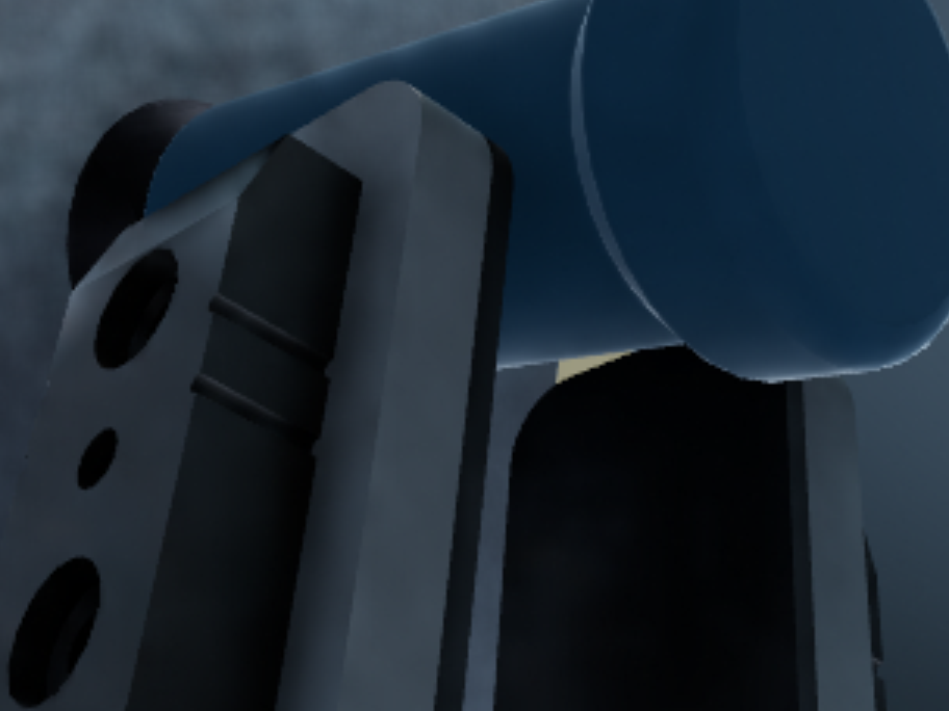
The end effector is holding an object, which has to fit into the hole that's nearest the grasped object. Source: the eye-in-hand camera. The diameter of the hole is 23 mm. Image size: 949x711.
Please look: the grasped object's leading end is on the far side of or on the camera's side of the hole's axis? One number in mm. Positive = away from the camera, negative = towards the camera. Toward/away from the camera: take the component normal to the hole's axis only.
0.3
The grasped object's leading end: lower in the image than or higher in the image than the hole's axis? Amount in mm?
Lower, 0.4 mm
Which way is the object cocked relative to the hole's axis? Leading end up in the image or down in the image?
Down
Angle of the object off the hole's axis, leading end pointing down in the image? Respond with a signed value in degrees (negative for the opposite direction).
3
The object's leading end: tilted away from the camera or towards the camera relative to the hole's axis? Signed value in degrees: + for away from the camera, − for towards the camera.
2
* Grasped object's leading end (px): [261, 247]
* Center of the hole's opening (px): [192, 251]
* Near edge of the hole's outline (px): [67, 268]
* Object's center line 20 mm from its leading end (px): [465, 201]
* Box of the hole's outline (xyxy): [67, 98, 303, 409]
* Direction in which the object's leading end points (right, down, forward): [-0.69, 0.23, 0.68]
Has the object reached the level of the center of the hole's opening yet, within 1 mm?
No
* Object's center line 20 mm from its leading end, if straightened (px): [475, 218]
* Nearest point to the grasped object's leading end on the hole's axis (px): [257, 242]
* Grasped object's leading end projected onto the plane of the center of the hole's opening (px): [196, 256]
